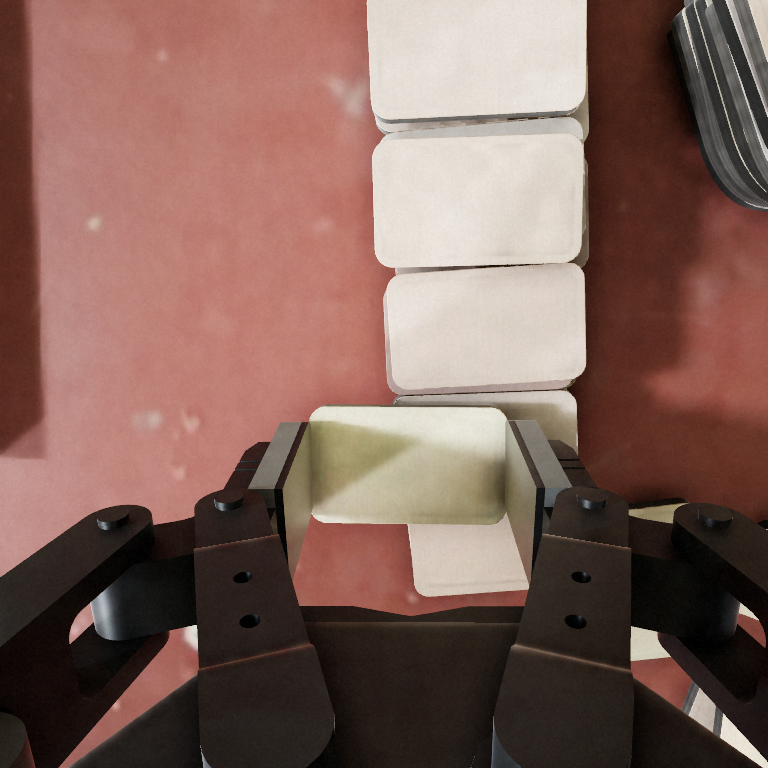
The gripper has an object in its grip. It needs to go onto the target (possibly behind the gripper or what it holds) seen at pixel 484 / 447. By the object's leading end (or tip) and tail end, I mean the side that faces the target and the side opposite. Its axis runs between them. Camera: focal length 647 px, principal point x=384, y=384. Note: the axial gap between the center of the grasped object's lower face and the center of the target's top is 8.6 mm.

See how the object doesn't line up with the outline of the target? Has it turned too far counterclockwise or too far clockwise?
clockwise

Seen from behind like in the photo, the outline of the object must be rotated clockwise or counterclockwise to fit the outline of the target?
counterclockwise

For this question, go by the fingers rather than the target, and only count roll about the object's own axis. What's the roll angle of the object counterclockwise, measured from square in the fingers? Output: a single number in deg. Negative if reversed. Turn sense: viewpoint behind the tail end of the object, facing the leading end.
-0.9

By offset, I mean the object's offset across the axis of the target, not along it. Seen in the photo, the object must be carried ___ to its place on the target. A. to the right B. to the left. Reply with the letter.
A

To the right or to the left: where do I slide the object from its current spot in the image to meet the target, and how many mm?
To the right, 20 mm

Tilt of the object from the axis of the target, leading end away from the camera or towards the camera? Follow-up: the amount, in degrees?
Away, 4.6 degrees

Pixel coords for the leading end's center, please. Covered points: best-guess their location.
x=407, y=461

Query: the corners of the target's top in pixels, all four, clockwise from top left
x=389, y=396, x=578, y=388, x=577, y=497, x=394, y=503

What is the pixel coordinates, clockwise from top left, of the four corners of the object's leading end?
x=311, y=404, x=505, y=405, x=503, y=519, x=312, y=517

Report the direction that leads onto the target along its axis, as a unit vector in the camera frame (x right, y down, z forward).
[0.03, -0.17, 0.98]

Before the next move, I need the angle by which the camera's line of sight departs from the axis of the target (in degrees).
16.9 degrees

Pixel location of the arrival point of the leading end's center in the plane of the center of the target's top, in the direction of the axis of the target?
x=407, y=452
